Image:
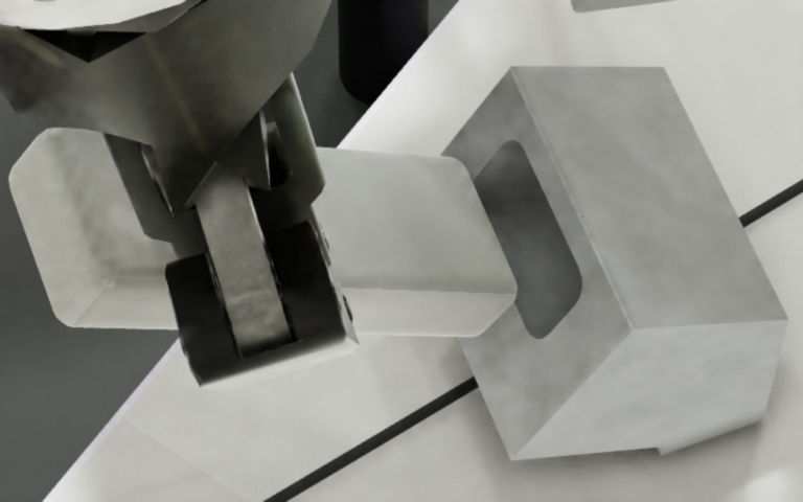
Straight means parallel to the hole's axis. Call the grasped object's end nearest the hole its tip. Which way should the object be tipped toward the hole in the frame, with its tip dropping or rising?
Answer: rising
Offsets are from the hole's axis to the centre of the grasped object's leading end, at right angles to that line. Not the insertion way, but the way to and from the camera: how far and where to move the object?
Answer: 4.9 mm closer to the camera
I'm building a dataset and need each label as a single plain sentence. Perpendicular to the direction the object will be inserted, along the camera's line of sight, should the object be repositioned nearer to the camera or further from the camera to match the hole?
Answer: It should be repositioned nearer to the camera.
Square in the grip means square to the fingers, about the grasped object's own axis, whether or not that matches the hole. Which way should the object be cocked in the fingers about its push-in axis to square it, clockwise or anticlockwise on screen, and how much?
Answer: clockwise, 7°
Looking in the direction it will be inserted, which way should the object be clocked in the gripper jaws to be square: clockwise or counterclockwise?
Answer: Clockwise
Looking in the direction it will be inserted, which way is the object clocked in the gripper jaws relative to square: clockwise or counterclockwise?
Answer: Counterclockwise
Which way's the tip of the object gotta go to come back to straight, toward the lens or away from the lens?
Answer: Toward
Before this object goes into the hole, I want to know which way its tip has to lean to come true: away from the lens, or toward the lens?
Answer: Toward the lens
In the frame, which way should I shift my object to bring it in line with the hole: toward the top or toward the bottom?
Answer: top
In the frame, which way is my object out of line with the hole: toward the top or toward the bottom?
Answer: bottom
